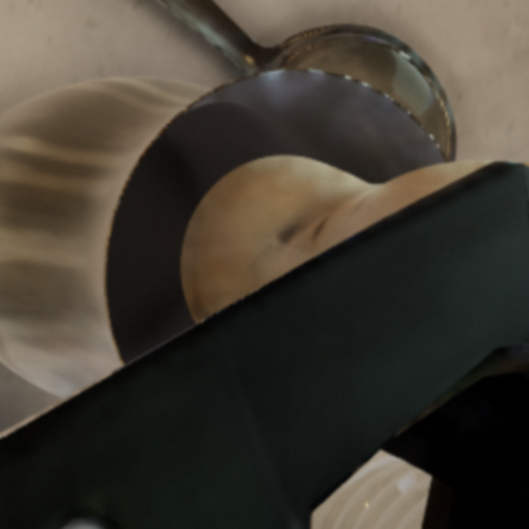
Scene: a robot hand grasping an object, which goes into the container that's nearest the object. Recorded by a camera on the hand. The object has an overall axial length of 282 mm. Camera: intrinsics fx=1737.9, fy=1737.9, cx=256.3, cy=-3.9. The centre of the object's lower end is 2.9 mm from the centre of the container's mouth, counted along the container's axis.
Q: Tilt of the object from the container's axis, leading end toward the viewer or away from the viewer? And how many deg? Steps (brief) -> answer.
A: If it were straight, the object would be seen about 24° from end-on
It's seen about 18° from end-on
Its tail end leans 24 - 18 = 6° toward the viewer, so its leading end points away from the viewer
So: Away, 6 degrees
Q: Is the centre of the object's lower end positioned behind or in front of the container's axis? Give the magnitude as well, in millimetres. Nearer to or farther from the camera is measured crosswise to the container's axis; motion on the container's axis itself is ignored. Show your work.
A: Leading end at (282, 263), container at (297, 269)
Gap along the axis ≈ 2.9 mm
Pushed straight in, it lands at (276, 262)
Its miss has a component of 22.3 px toward the viewer
Scale that way ≈ 4.6 px/mm
Offset = 22.3 / 4.6 = 4.8 mm
So: In front, 4.8 mm
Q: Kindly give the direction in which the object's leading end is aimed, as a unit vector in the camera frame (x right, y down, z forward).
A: [-0.29, 0.09, 0.95]
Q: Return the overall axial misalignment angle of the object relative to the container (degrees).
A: 6 degrees
